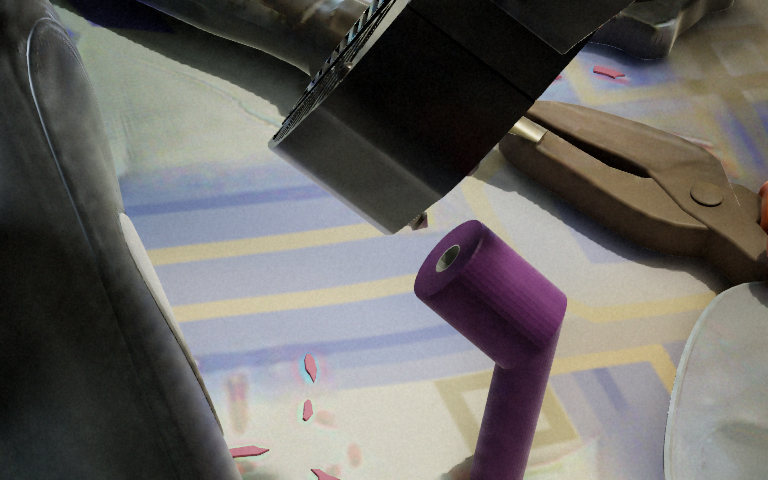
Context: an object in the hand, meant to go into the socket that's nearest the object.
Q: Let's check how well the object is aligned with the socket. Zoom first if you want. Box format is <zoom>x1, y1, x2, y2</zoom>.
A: <zoom>390, 190, 490, 290</zoom>
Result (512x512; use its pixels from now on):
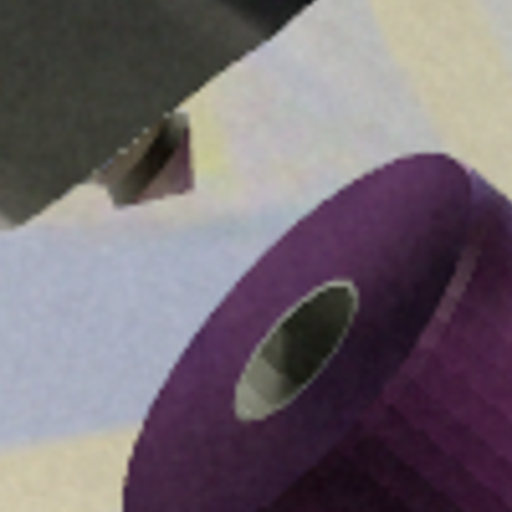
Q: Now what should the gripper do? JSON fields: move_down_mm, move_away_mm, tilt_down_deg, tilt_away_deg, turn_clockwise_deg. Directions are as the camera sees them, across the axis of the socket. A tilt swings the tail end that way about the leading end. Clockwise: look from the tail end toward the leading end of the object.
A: {"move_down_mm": 2.1, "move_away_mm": 2.1, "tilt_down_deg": -3, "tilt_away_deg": -7, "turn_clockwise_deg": 0}
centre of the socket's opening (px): (295, 350)
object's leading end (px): (193, 191)
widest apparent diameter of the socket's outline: 160 px
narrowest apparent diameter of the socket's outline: 58 px
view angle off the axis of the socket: 68.6 degrees
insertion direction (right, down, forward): [0.72, 0.60, 0.34]
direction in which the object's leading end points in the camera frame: [0.78, 0.59, 0.22]
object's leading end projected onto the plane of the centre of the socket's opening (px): (347, 321)
